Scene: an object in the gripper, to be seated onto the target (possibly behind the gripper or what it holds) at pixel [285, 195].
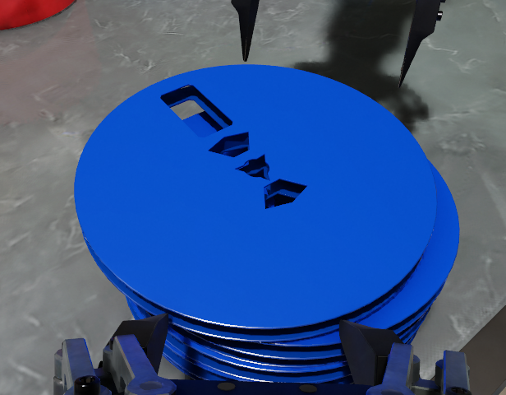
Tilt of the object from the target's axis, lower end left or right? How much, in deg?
Left, 1°

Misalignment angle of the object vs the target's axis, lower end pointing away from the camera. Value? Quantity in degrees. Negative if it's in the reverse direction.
4

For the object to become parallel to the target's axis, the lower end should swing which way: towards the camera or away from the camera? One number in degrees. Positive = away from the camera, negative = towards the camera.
-4

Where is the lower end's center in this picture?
(255, 183)

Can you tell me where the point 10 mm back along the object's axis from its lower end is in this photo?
(256, 170)

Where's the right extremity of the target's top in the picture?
(457, 207)

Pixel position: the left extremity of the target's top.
(119, 183)

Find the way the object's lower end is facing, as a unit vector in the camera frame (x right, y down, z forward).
[-0.03, 0.67, 0.74]

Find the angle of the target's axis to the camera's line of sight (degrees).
46°

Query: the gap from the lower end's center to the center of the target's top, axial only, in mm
9 mm

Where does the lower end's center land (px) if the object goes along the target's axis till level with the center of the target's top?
(254, 195)
